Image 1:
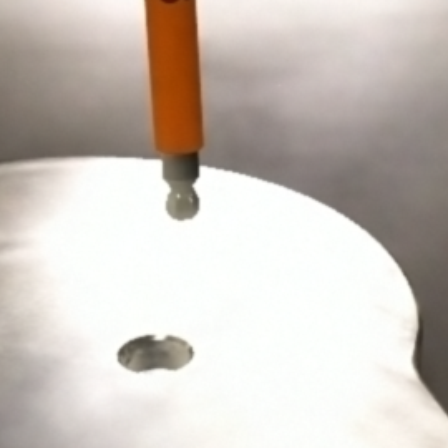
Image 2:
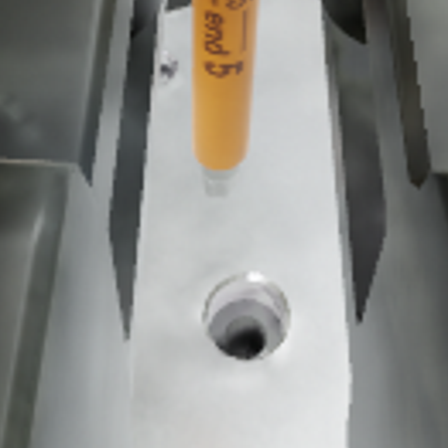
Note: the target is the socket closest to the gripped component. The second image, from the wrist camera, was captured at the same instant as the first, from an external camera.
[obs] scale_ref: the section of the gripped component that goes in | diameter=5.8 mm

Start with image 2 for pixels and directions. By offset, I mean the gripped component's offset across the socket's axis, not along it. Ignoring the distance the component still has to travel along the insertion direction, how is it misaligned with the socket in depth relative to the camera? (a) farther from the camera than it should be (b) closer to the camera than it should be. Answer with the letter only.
a
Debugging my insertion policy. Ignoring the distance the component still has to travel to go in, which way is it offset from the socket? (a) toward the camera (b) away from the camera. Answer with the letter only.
b
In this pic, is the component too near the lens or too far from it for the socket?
Too far
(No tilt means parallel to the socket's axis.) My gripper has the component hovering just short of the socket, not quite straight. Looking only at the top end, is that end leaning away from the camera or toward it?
Toward the camera.
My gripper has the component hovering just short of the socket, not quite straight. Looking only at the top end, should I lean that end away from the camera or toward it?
Away from the camera.
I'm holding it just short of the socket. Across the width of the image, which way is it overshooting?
To the left.
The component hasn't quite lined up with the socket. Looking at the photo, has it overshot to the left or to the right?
It has overshot to the left.
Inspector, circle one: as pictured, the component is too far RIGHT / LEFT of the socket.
Left
